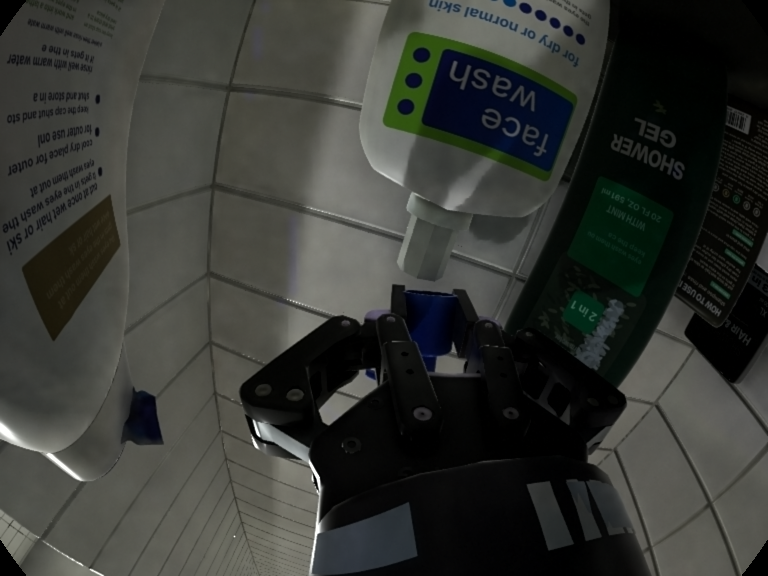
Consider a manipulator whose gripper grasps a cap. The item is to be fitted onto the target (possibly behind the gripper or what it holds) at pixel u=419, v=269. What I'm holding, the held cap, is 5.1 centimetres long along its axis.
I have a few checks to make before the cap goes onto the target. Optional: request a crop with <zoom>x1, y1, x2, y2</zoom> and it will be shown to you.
<zoom>340, 230, 520, 410</zoom>
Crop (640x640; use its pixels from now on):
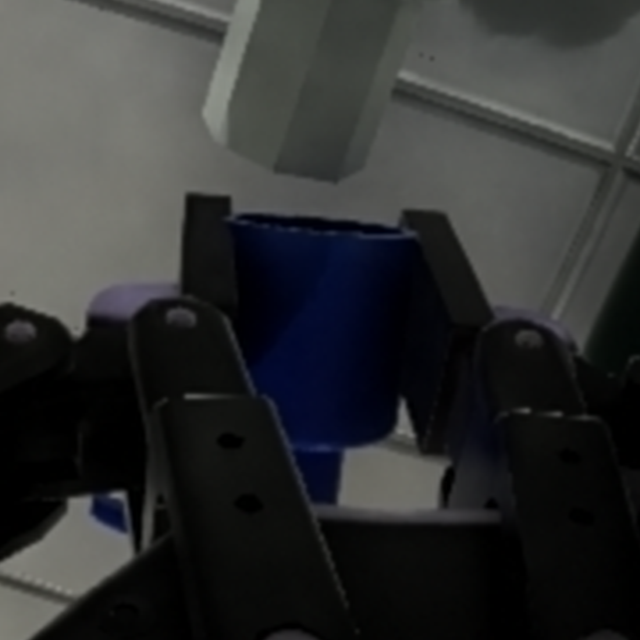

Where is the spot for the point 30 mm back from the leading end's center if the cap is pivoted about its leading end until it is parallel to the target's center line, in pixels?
(259, 381)

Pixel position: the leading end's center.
(320, 223)

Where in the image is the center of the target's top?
(282, 141)

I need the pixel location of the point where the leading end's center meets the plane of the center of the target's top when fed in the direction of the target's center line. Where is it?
(341, 166)

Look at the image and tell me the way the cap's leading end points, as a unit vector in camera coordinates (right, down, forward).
[0.07, -0.99, -0.07]

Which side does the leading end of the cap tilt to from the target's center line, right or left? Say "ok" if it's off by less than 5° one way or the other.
left

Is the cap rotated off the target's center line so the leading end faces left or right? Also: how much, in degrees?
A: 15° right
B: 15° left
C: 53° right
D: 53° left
B

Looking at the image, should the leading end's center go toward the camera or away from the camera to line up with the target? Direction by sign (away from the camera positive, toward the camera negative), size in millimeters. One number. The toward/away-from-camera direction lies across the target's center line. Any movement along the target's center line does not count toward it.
+1.6

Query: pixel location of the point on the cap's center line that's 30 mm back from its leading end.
(301, 418)

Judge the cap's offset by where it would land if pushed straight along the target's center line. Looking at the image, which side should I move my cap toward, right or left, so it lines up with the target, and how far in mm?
Left, 9.4 mm

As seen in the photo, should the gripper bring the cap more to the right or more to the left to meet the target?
It should bring it more to the left.

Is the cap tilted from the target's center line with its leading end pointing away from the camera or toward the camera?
away

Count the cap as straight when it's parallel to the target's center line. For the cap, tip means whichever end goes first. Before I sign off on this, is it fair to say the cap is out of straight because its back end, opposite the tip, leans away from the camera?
No

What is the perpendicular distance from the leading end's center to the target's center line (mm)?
9.6 mm
